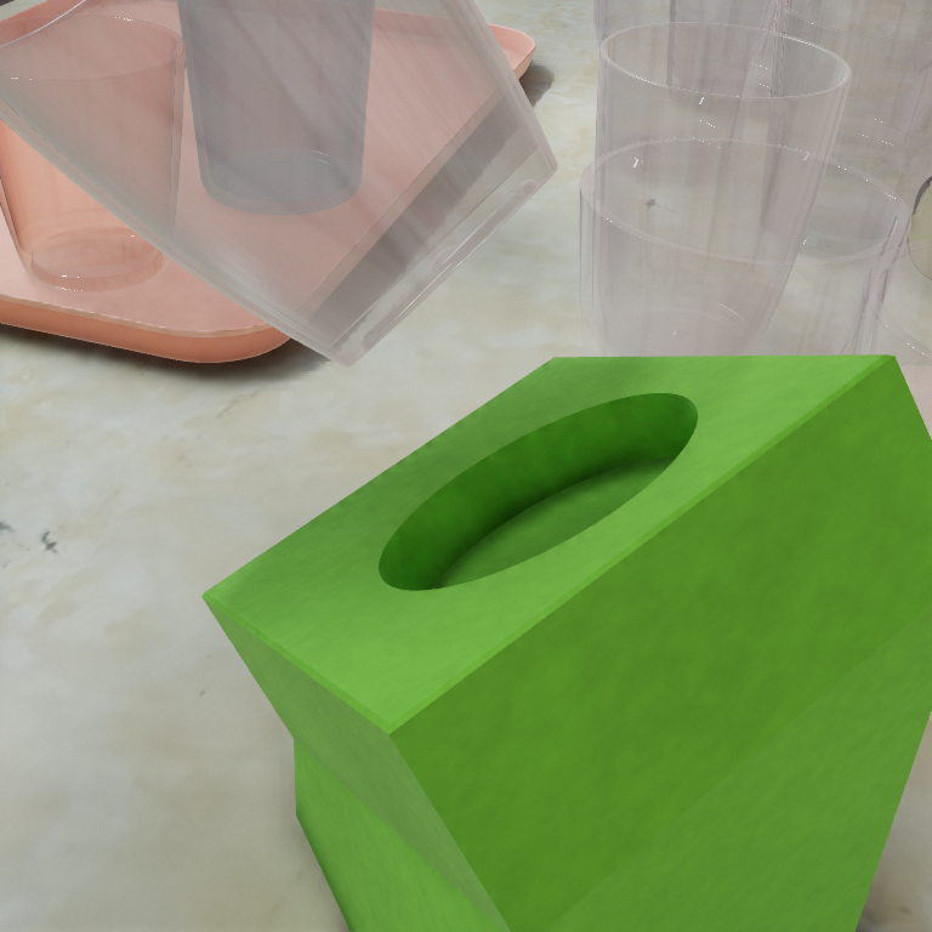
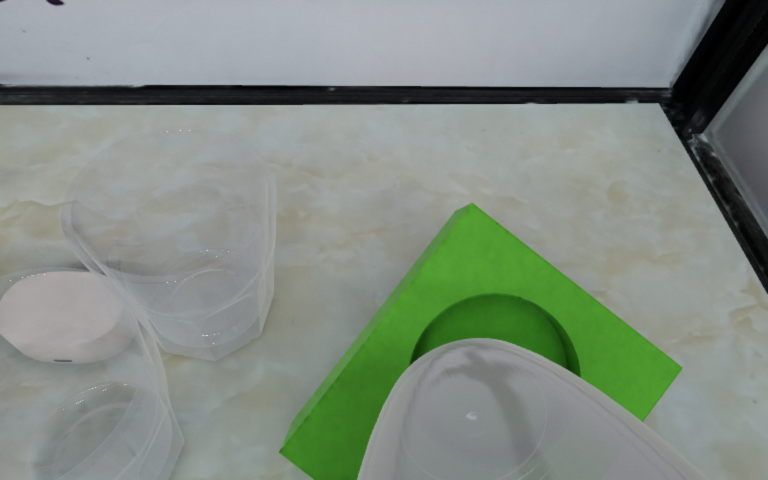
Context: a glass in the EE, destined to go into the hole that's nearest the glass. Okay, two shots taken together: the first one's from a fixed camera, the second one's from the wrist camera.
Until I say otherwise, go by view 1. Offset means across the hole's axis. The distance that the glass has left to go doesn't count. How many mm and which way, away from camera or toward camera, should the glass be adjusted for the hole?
13.3 mm toward the camera.
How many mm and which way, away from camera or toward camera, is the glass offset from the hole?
13.3 mm away from the camera.
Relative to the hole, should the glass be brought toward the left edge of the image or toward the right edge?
It should be brought toward the left edge.
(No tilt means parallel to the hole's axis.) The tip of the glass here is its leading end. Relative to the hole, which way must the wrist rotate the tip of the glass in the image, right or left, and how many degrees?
Left, 14.7 degrees
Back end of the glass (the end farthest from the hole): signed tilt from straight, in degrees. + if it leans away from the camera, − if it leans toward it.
7.5°
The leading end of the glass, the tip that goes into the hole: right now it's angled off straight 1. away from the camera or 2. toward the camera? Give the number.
2
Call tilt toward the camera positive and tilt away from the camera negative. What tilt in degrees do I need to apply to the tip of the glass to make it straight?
-7.5°
